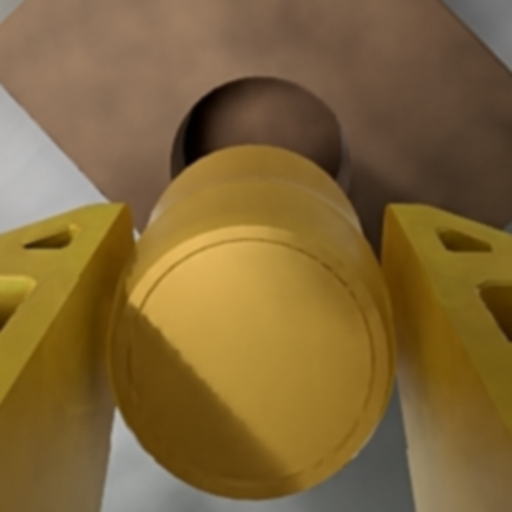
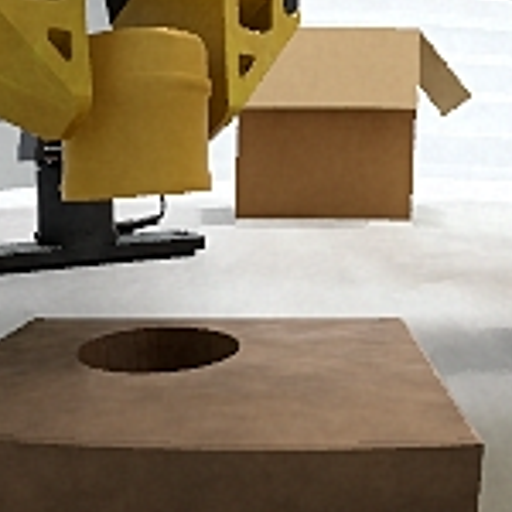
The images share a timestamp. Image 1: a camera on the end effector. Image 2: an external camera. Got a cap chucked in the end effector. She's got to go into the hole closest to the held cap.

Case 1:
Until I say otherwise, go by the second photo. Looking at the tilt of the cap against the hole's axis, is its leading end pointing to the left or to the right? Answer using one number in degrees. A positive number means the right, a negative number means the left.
2

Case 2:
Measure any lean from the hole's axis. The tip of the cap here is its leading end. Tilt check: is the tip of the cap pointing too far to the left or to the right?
right

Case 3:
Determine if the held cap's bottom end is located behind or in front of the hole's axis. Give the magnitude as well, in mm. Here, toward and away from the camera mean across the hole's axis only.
Behind, 5.4 mm

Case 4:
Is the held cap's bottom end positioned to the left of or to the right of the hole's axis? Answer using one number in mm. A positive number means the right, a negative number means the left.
-3.1

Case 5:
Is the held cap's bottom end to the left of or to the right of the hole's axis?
Left
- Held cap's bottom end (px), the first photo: [254, 251]
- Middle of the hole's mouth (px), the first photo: [260, 166]
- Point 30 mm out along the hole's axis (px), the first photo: [255, 206]
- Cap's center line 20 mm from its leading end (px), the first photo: [252, 307]
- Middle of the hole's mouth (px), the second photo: [157, 347]
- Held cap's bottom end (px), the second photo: [137, 194]
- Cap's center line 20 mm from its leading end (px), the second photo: [134, 104]
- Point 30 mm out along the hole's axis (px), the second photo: [151, 211]
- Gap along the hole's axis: 33.5 mm
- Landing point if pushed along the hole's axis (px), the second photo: [143, 341]
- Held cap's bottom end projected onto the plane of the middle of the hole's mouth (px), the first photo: [259, 197]
